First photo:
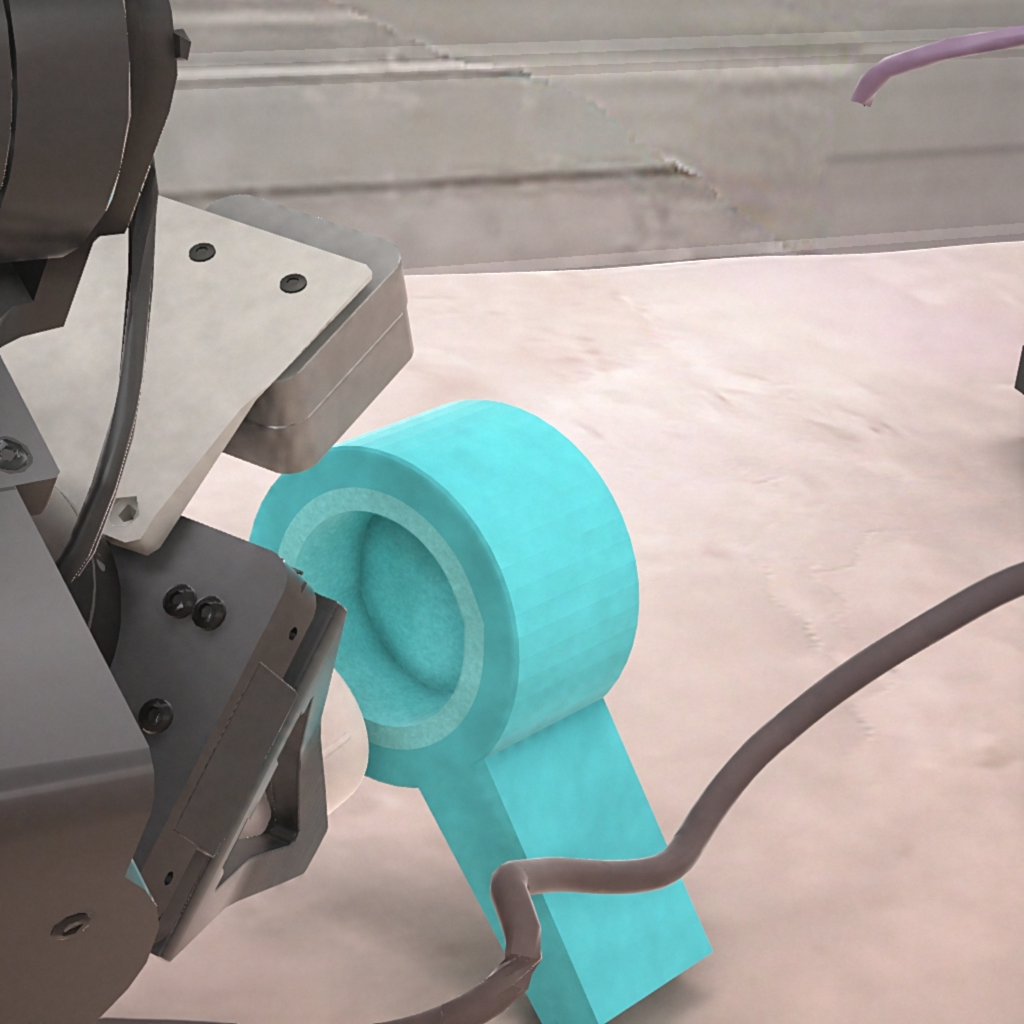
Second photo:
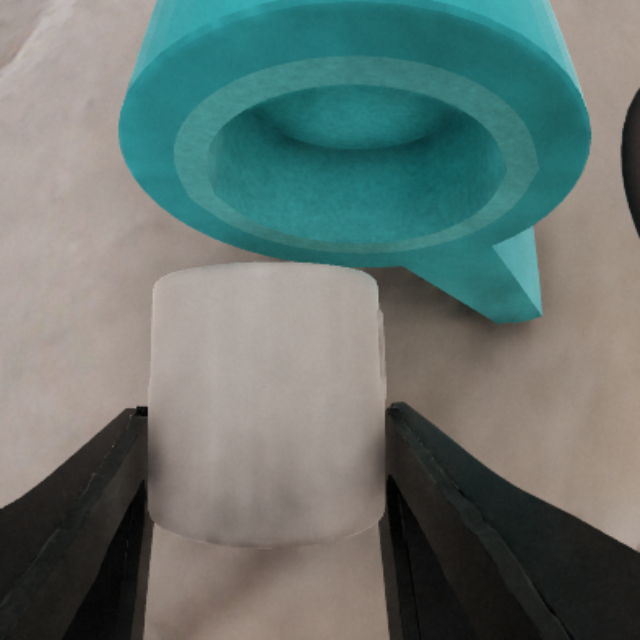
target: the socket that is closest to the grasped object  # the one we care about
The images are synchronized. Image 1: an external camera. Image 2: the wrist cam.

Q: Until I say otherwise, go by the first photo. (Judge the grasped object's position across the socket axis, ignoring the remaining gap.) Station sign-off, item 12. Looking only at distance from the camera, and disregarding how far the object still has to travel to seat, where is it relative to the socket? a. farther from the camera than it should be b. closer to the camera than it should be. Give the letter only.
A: a
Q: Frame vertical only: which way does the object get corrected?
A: Toward the top
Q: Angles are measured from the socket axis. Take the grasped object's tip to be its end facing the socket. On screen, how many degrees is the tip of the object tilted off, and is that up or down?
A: 9.9°, up
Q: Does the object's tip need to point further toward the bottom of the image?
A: Yes
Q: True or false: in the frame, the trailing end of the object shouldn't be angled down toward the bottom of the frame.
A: True
